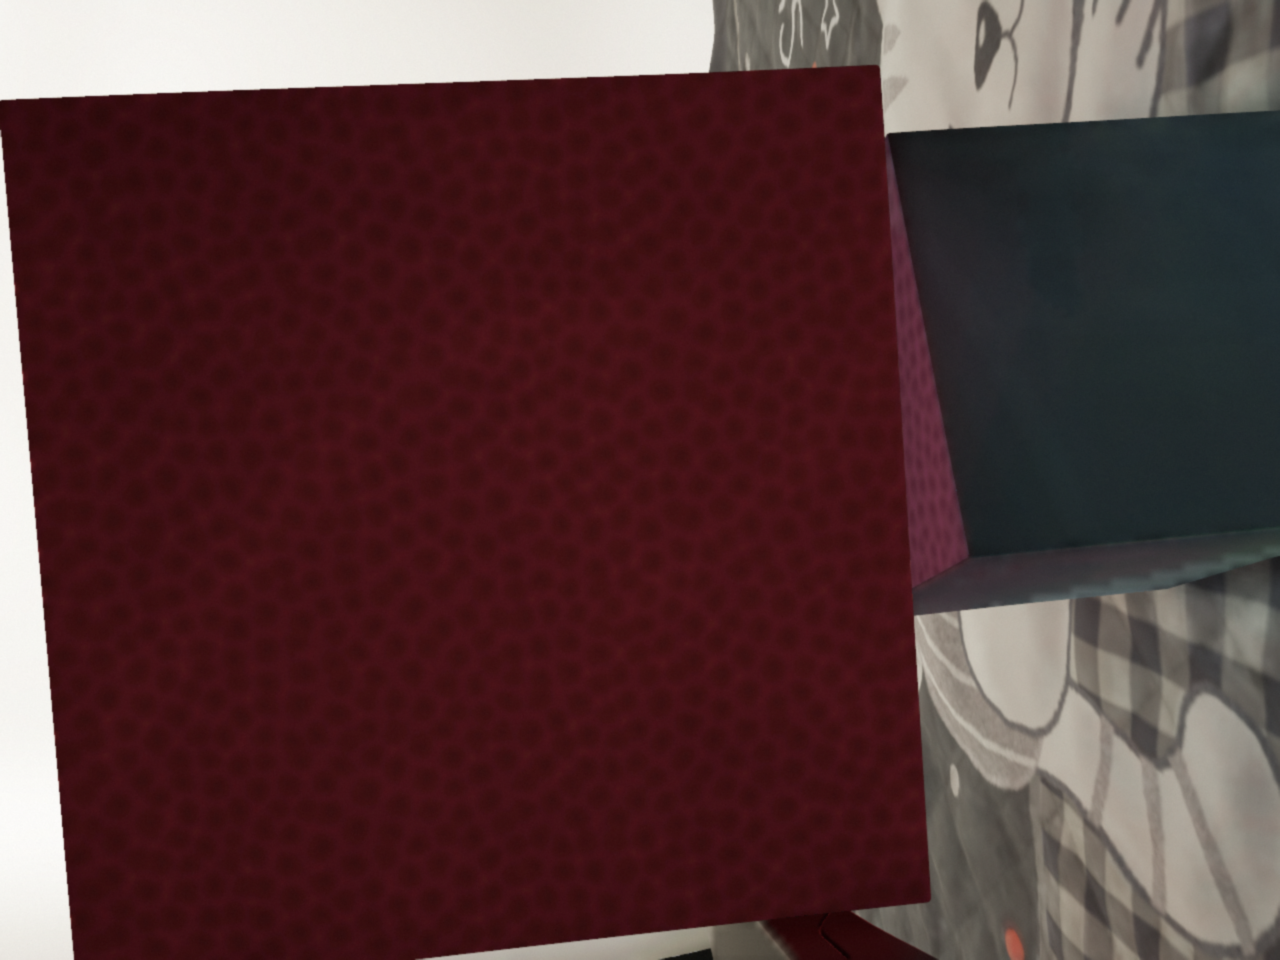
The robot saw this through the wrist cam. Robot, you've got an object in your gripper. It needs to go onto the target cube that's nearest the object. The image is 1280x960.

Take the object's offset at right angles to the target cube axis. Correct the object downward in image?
No
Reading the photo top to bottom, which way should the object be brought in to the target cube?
Toward the top
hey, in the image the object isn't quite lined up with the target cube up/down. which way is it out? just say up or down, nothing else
down
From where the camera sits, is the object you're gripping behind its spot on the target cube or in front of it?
Behind
